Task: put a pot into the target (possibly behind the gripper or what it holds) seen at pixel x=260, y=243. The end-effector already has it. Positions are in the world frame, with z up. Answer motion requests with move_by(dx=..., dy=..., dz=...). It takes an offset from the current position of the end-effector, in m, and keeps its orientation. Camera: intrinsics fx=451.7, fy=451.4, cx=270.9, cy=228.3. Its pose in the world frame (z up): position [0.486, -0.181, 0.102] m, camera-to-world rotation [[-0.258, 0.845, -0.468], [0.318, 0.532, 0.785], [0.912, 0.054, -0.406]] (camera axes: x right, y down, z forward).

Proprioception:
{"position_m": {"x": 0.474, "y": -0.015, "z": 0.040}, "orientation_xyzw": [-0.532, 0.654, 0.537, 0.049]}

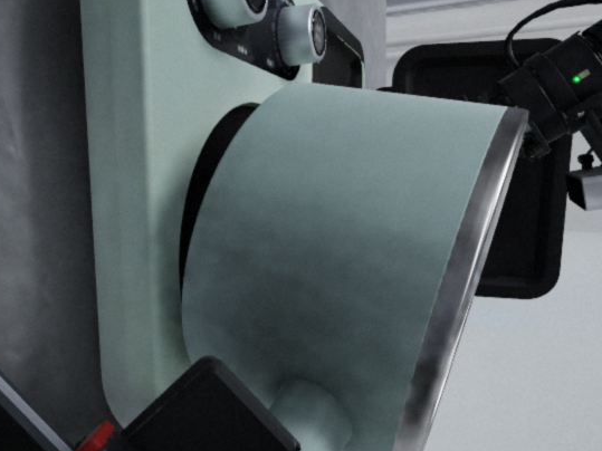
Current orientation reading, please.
[-0.532, 0.654, 0.537, 0.049]
